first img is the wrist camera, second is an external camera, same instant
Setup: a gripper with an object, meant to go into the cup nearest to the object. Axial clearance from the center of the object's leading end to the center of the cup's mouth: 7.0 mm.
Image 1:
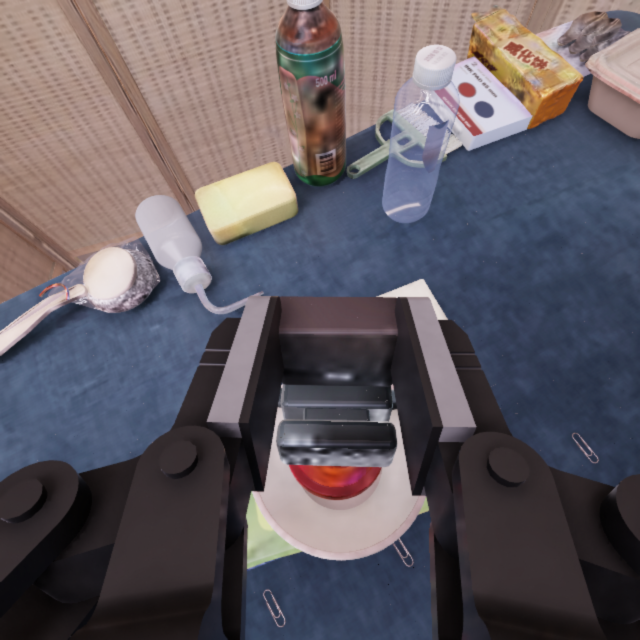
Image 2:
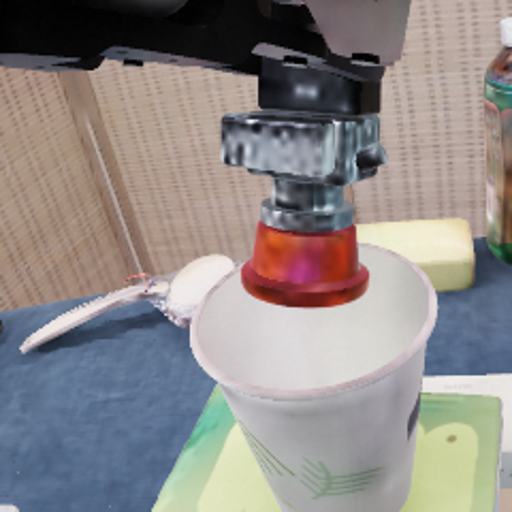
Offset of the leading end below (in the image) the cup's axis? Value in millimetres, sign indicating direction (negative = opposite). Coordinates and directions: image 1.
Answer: 0
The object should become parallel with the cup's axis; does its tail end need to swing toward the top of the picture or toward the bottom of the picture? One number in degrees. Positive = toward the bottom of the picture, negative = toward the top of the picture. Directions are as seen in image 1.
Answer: +19
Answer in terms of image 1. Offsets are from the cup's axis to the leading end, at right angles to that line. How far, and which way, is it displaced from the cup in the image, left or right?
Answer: 1 mm left
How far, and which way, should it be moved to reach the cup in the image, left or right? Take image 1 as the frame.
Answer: 1 mm right
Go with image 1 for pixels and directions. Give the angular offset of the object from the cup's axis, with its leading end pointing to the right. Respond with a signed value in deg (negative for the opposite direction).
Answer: -3
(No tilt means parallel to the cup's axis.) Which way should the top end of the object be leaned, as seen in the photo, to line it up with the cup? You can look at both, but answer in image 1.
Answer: Left
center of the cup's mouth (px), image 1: [338, 452]
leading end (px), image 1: [335, 450]
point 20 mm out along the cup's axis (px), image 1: [336, 448]
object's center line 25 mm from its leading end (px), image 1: [335, 420]
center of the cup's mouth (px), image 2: [311, 307]
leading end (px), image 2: [304, 287]
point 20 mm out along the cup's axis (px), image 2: [299, 250]
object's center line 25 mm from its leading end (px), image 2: [307, 202]
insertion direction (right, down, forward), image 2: [0.20, 0.74, 0.64]
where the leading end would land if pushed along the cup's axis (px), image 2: [308, 306]
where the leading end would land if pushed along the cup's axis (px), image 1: [335, 451]
